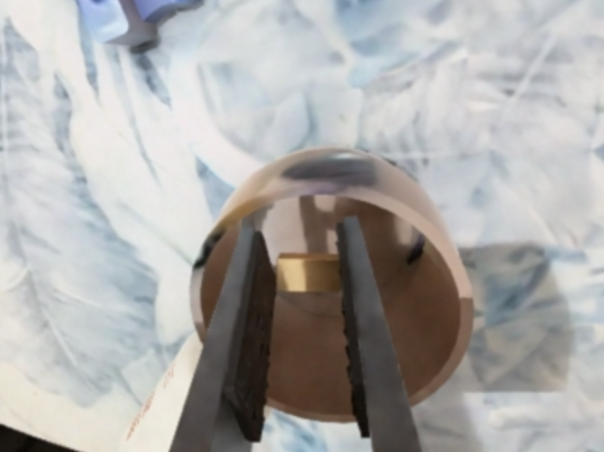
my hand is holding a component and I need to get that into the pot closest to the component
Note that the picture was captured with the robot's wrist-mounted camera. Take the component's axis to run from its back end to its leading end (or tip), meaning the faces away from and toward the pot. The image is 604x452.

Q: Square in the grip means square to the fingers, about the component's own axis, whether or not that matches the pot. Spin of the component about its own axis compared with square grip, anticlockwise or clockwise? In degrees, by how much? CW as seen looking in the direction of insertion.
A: 7 degrees clockwise
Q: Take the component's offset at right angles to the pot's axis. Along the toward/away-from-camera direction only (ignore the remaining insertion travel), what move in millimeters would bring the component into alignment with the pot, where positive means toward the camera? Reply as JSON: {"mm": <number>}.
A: {"mm": -20.7}
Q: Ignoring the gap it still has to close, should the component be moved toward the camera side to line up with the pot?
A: No
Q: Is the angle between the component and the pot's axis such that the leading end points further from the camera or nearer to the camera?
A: Further
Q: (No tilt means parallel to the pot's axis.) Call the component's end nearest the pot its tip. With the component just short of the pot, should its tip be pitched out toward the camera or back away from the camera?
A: Out toward the camera
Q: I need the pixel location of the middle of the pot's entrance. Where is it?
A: (324, 315)
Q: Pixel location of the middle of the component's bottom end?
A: (309, 268)
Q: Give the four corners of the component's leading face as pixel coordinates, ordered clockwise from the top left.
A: (279, 252), (340, 253), (340, 284), (279, 282)
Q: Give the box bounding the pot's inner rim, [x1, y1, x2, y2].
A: [200, 195, 460, 415]
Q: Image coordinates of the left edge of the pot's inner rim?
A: (199, 296)
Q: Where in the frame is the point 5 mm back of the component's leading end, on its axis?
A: (308, 274)
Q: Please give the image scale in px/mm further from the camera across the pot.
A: 2.4
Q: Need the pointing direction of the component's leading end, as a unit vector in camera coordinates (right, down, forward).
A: [0.10, -0.08, 0.99]
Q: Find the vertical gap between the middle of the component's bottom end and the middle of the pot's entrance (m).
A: 0.0042
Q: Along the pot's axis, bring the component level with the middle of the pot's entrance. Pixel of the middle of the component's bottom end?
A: (310, 261)
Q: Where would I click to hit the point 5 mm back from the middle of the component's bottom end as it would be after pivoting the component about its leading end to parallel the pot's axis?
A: (308, 277)
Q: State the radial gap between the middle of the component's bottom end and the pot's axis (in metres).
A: 0.0217
